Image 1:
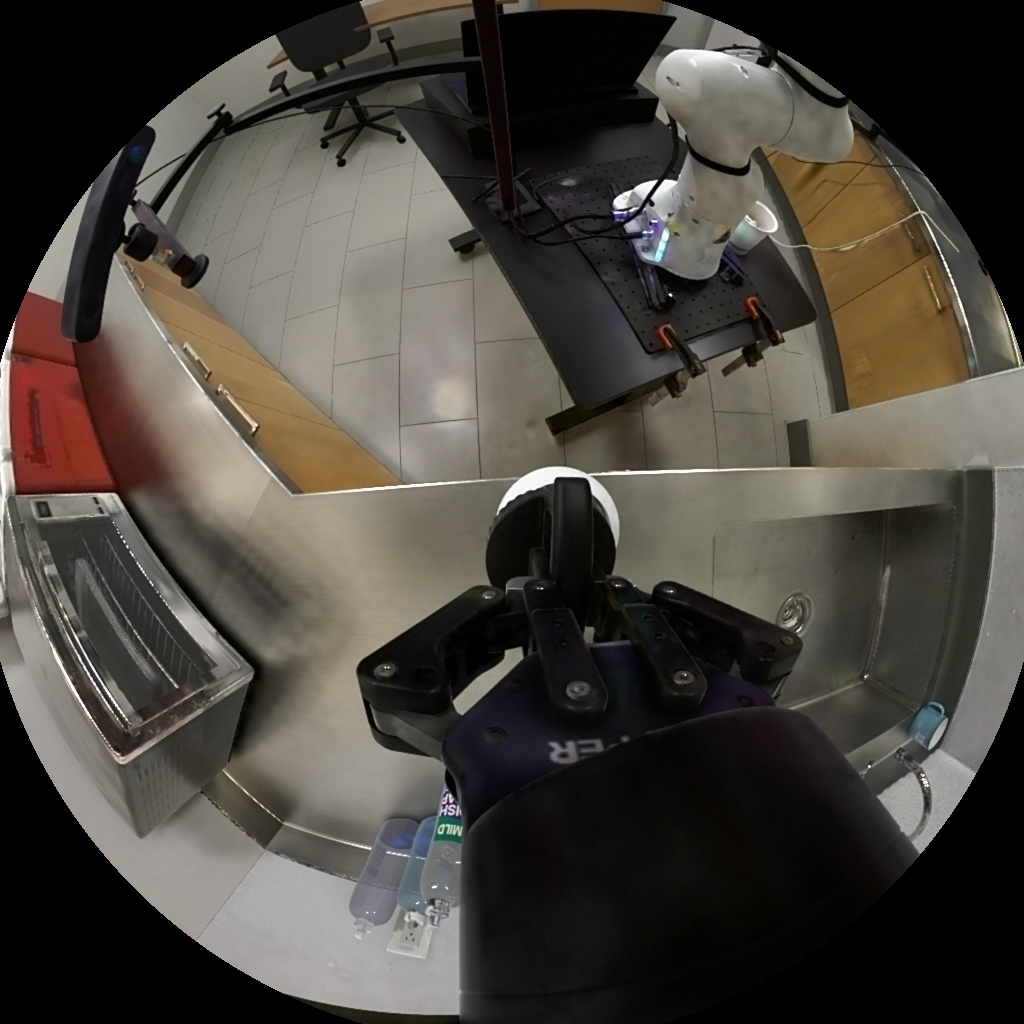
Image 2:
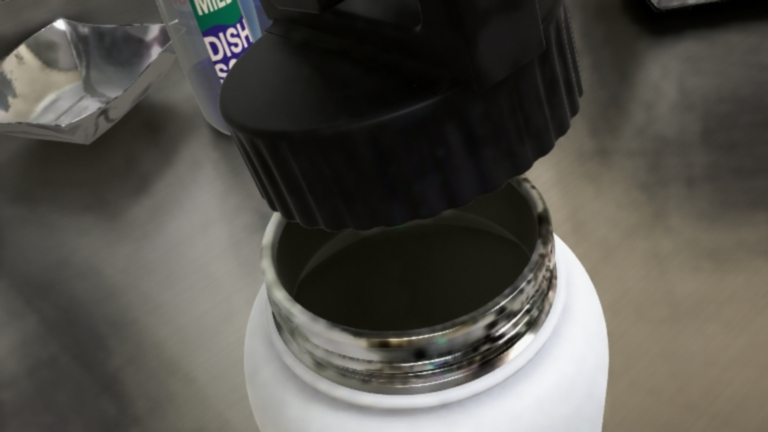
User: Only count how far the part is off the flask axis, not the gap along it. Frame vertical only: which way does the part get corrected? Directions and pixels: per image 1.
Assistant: Toward the top
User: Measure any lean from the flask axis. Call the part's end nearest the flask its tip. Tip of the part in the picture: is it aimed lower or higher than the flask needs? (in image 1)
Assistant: higher
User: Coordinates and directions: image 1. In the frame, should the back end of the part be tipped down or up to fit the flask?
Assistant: up
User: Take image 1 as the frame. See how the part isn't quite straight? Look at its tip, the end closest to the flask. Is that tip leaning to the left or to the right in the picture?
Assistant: Left
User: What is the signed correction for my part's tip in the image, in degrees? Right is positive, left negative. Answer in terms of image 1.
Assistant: 7.4°
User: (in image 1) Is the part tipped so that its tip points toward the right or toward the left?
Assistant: Its tip points toward the left.
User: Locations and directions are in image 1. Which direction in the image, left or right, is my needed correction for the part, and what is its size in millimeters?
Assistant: Right, 10 mm
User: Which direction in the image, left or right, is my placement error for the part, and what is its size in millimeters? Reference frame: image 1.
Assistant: Left, 10 mm
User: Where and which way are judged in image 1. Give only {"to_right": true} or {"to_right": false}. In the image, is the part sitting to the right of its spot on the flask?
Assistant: {"to_right": false}
